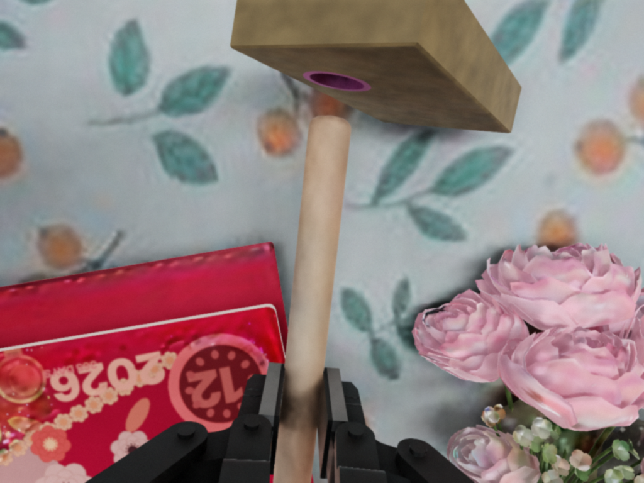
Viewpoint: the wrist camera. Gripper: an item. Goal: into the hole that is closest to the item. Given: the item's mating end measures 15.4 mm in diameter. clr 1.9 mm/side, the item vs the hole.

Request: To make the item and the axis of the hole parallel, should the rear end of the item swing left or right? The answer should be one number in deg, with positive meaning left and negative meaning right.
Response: +4.4
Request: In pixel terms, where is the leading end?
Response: (331,115)
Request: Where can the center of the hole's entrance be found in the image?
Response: (336,81)
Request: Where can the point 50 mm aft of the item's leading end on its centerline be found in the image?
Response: (316,252)
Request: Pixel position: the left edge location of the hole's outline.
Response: (309,76)
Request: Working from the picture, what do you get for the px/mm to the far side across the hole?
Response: 0.6
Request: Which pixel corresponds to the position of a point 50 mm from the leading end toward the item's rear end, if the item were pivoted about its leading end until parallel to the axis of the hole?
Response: (306,250)
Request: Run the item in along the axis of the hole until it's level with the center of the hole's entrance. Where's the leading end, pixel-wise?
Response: (336,84)
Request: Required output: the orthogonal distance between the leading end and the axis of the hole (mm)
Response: 4 mm
